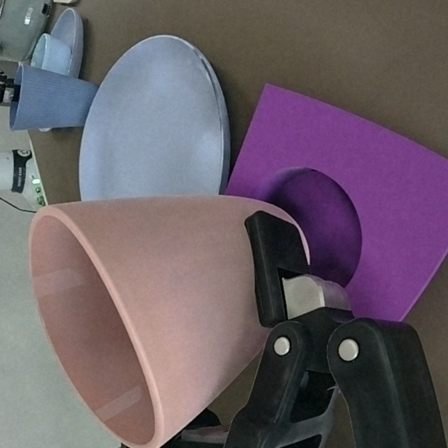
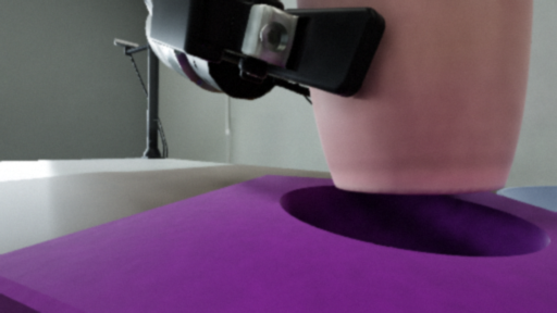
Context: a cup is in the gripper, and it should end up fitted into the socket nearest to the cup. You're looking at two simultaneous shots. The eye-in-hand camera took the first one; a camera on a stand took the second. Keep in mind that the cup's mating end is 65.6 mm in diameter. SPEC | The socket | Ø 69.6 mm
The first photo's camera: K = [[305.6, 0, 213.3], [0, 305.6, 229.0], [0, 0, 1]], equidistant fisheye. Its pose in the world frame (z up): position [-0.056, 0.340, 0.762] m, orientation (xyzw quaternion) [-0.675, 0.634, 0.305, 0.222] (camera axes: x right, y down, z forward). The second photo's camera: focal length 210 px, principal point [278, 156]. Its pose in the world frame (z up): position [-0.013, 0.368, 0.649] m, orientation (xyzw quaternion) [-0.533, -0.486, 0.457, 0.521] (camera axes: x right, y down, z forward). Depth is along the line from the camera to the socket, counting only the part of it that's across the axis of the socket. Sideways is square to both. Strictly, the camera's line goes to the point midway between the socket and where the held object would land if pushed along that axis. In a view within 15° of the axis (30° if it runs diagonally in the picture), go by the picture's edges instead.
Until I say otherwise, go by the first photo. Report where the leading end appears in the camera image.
[262, 253]
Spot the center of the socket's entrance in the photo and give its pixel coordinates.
[293, 238]
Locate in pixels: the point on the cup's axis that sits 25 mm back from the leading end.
[233, 267]
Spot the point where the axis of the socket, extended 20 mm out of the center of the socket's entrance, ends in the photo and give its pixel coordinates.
[271, 243]
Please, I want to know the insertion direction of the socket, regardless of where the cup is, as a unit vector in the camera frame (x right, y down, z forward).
[0.69, -0.09, 0.72]
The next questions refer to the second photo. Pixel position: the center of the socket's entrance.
[382, 203]
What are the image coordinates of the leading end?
[405, 186]
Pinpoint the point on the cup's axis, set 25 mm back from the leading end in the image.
[400, 122]
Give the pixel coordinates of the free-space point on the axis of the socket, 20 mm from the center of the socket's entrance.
[384, 144]
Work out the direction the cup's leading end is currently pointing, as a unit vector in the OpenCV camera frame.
[0.05, 1.00, -0.06]
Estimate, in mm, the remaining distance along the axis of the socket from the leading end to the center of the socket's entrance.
4.3 mm
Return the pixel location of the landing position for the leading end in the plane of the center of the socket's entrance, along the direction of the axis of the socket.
[405, 196]
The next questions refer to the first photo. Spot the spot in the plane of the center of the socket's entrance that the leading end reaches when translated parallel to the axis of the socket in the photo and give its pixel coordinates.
[267, 252]
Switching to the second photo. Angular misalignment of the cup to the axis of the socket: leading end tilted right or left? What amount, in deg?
6° right
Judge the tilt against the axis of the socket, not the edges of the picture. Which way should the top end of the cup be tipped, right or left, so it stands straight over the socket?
It should be tipped right.
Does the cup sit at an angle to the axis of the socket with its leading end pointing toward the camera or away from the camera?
toward
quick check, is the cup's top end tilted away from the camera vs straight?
yes
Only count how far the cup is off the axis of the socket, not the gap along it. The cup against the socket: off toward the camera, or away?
away
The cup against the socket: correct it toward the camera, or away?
toward the camera
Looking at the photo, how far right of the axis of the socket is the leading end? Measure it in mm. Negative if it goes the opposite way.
7.2
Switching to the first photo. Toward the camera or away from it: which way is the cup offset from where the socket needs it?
Away
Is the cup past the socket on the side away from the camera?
Yes
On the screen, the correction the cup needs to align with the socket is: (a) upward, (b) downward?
(a) upward
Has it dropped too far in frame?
Yes
